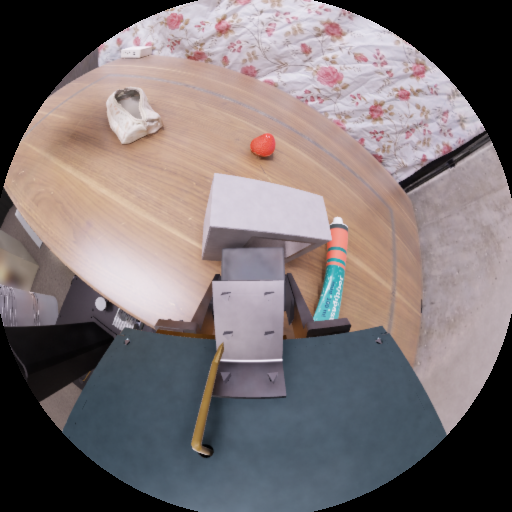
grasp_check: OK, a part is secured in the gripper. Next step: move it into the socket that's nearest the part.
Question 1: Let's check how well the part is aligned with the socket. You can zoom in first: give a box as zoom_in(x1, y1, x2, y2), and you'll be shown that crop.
zoom_in(170, 170, 340, 340)
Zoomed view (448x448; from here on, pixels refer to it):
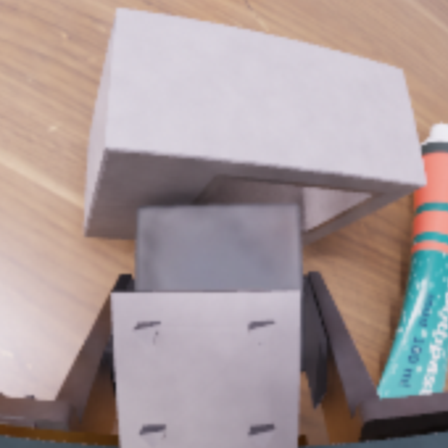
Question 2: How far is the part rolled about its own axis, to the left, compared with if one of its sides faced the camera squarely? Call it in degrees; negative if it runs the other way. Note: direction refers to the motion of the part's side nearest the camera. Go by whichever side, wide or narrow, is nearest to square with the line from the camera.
1
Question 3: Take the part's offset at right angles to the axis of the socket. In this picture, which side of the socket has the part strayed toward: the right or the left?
It has strayed toward the left.
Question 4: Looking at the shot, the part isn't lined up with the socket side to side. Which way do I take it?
Right
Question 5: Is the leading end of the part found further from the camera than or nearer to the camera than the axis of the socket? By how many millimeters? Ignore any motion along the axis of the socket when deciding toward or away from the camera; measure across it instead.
Can't tell exactly from this view: somewhere between 1.0 mm further and 15.0 mm further. I'd look again from closer, or from another side.
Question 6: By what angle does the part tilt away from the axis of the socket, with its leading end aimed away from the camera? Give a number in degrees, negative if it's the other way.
-1
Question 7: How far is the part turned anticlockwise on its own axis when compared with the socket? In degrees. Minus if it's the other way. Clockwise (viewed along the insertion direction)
20
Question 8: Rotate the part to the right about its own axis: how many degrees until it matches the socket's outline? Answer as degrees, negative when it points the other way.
20
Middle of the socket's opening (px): [273, 209]
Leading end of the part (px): [219, 222]
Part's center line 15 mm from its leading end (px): [219, 261]
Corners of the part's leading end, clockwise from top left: [136, 204], [299, 202], [284, 236], [156, 238]
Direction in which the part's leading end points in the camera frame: [-0.02, -0.97, 0.26]
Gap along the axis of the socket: 2.7 mm
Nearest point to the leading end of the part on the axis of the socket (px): [274, 216]
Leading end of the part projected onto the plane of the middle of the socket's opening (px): [219, 215]
